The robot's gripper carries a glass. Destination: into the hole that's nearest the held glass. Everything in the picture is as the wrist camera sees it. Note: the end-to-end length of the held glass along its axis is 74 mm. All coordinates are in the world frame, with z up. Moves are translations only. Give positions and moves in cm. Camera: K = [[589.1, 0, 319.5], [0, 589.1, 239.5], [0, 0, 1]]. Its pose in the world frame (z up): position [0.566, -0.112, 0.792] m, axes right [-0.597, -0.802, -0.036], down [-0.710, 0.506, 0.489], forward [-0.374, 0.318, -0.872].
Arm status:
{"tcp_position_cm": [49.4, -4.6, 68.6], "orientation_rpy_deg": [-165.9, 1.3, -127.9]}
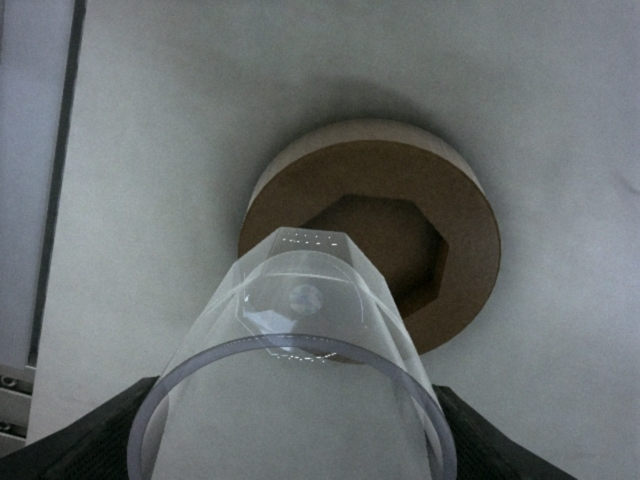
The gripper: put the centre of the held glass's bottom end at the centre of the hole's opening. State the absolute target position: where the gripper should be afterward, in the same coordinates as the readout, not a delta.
[48.6, -6.4, 67.4]
